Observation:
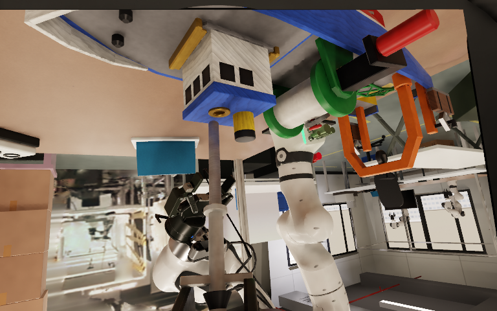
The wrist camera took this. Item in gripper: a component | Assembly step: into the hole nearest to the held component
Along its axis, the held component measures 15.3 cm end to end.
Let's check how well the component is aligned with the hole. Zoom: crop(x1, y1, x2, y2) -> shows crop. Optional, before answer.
crop(170, 80, 270, 180)
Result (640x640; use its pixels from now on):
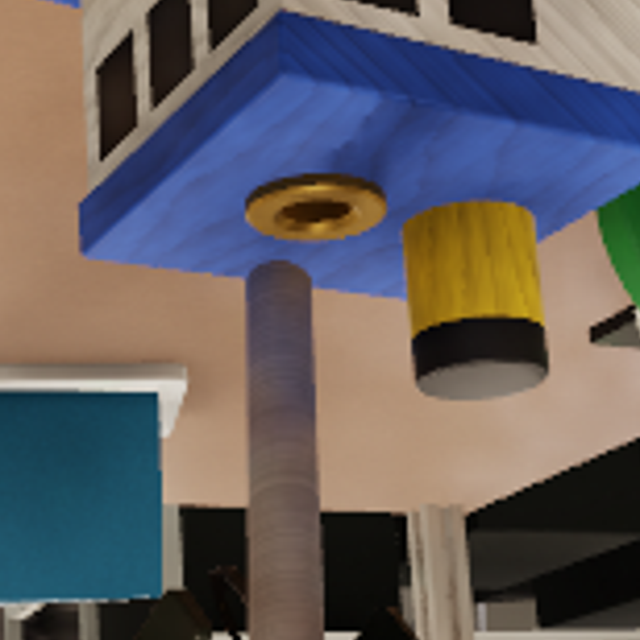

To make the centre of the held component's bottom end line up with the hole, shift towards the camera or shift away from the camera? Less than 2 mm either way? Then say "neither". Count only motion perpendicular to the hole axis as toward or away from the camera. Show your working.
Leading end at [278, 271], hole at [317, 216]
Gap along the axis ≈ 4.5 mm
Pushed straight in, it lands at [276, 237]
Its miss has a component of 18.1 px away from the camera
Scale that way ≈ 3.06 px/mm
Offset = 18.1 / 3.06 = 5.9 mm
So: Towards

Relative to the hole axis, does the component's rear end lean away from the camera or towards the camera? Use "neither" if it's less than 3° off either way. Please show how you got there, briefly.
If it were straight, the component would be seen about 70° from end-on
It's seen about 49° from end-on
Its rear end leans 70 - 49 = 21° towards the camera, so its leading end points away from the camera
So: Towards

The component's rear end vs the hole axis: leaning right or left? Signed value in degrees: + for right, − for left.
-2

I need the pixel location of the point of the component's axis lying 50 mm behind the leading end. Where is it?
[286, 625]

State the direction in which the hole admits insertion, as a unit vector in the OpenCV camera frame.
[-0.09, -0.97, 0.22]
